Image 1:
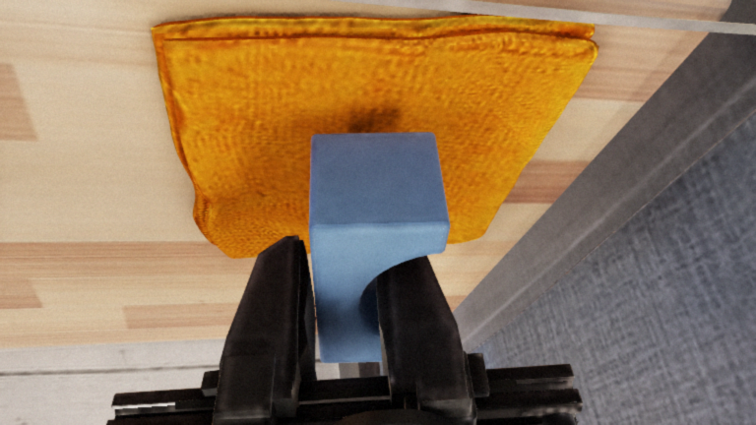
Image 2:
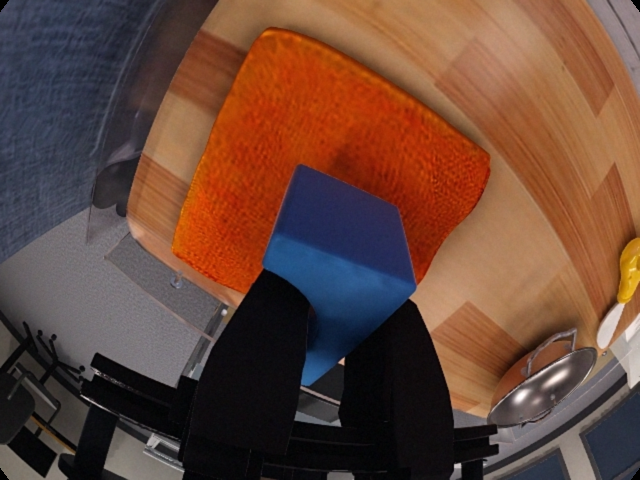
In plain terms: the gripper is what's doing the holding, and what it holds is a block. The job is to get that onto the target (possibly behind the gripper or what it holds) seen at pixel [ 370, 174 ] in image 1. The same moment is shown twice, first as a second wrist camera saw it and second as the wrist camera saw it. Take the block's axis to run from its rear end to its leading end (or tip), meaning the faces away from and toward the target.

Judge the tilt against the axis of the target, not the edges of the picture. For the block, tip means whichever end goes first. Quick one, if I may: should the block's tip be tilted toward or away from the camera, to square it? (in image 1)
Toward

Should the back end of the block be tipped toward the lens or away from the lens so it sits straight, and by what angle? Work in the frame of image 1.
Away from the lens, 12°

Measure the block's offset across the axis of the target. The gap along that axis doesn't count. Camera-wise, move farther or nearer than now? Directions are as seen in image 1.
Farther

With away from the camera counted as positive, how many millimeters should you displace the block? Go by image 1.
9 mm

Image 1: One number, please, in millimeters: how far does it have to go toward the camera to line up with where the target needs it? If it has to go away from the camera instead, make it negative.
-9 mm

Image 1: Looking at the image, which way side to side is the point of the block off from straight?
Right

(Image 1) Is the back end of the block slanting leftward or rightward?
It slants leftward.

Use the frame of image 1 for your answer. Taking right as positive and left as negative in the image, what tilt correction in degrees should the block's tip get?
-4°

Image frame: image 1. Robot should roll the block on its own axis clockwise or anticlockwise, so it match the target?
clockwise

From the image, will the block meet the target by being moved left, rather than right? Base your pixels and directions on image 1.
No

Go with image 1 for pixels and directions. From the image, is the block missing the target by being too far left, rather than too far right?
Yes
